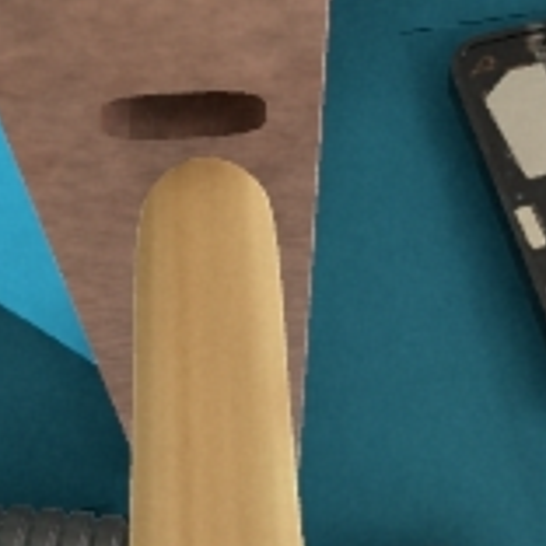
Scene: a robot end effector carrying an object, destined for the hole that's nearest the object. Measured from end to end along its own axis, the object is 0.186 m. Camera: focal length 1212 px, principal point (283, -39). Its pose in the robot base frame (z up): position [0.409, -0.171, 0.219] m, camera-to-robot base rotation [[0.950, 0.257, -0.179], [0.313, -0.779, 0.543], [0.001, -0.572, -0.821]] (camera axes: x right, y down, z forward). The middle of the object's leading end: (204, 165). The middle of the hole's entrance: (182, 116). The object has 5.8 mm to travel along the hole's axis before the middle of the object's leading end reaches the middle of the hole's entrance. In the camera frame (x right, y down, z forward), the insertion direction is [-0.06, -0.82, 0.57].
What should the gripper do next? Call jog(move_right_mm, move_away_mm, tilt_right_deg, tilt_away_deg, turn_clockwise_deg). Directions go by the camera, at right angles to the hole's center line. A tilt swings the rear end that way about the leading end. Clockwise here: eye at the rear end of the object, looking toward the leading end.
jog(-1.6, 3.0, 0, 8, 0)
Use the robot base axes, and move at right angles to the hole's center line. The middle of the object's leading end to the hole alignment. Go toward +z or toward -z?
-z
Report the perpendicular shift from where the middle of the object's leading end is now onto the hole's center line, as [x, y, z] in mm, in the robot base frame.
[-1.6, -0.6, -2.9]
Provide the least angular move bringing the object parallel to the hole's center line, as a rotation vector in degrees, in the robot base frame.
[7, 3, -1]
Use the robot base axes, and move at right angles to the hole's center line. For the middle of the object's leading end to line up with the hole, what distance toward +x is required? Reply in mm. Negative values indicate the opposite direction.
-2
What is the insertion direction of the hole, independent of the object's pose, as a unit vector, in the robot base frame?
[-0.37, 0.93, 0.00]
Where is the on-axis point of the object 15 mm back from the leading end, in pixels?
(210, 355)
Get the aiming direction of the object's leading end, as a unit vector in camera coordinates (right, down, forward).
[-0.07, -0.73, 0.68]
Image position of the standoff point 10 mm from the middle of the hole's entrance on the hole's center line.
(184, 235)
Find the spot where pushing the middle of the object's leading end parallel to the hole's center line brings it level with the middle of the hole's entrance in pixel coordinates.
(202, 97)
